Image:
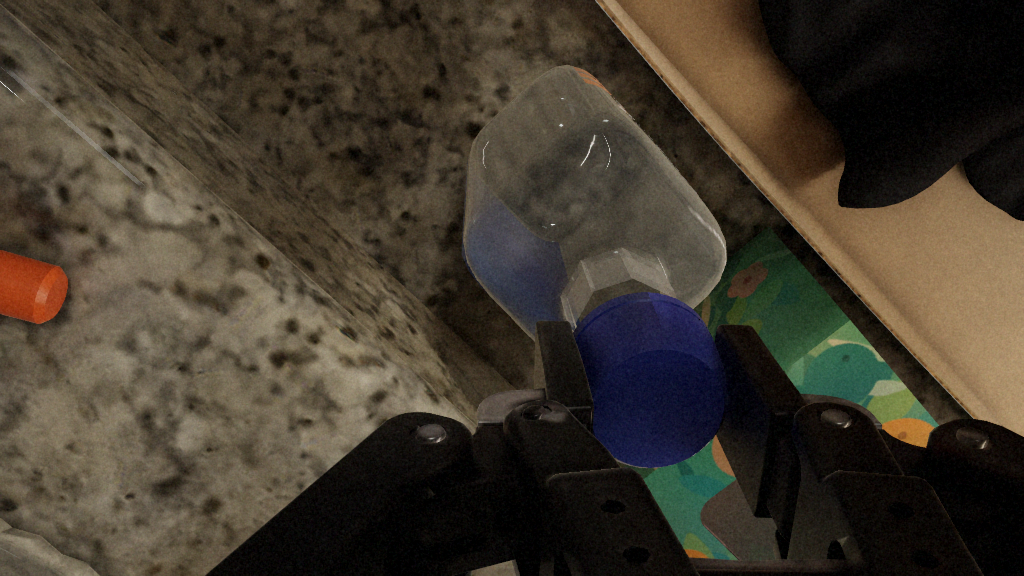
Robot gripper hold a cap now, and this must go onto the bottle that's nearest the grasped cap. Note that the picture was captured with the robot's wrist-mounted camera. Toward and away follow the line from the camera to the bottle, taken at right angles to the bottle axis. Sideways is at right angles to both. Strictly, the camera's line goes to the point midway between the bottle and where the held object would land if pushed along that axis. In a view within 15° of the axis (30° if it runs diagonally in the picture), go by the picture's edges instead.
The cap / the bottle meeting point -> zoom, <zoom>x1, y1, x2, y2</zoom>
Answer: <zoom>540, 250, 760, 470</zoom>
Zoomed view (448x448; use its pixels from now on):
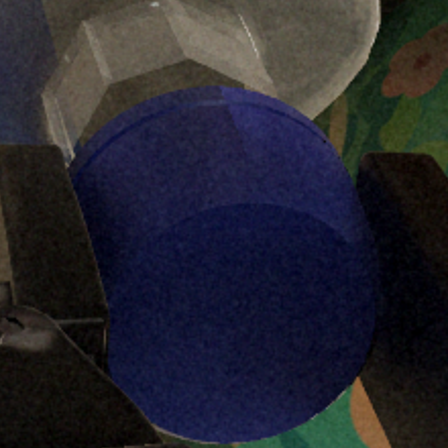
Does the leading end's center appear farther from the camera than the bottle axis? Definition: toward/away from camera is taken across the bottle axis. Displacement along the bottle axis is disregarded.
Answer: Yes
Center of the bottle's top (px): (176,158)
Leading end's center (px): (199,224)
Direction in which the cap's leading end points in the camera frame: [-0.03, -0.35, 0.94]
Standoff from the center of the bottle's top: 8.9 mm
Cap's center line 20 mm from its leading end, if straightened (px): (238,319)
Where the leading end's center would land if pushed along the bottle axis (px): (184,188)
